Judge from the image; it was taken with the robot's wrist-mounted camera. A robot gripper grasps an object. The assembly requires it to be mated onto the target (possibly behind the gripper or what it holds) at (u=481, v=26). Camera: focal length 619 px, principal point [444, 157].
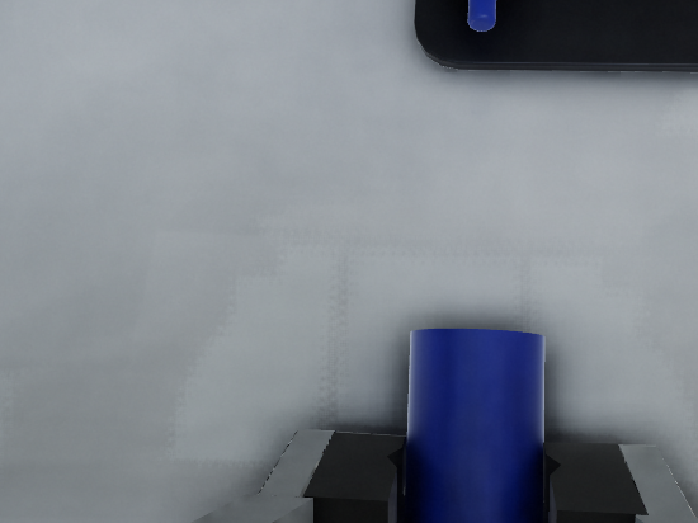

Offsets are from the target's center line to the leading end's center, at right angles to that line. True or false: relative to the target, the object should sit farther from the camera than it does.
False
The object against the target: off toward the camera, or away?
away
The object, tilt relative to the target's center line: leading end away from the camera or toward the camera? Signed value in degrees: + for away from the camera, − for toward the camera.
-0.7
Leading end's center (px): [477, 334]
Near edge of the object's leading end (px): [477, 328]
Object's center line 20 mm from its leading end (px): [474, 493]
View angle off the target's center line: 56.9 degrees
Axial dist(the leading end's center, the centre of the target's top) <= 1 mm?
No
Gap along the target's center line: 46.0 mm
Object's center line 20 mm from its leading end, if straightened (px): [473, 493]
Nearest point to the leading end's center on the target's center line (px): [474, 329]
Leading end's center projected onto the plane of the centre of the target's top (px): [483, 52]
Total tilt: 0.7 degrees
